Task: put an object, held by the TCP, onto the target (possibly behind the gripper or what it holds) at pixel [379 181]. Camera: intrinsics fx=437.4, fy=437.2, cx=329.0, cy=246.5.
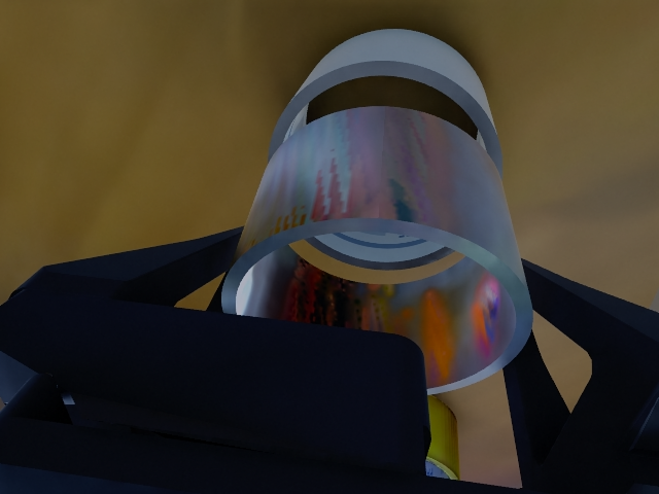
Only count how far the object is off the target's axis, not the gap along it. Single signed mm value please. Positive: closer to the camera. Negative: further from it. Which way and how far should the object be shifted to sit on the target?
6
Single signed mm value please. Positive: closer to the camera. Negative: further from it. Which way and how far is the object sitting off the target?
-6
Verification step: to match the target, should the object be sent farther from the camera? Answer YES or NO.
NO
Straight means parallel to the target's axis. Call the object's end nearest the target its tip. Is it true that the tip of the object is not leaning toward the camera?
No
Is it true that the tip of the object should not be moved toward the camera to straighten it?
Yes
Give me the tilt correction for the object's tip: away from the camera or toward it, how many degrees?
Away from the camera, 8°
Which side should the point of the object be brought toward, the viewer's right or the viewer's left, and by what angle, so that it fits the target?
The viewer's right, 4°
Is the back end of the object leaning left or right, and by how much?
Right, 4°
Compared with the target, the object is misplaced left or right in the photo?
Right
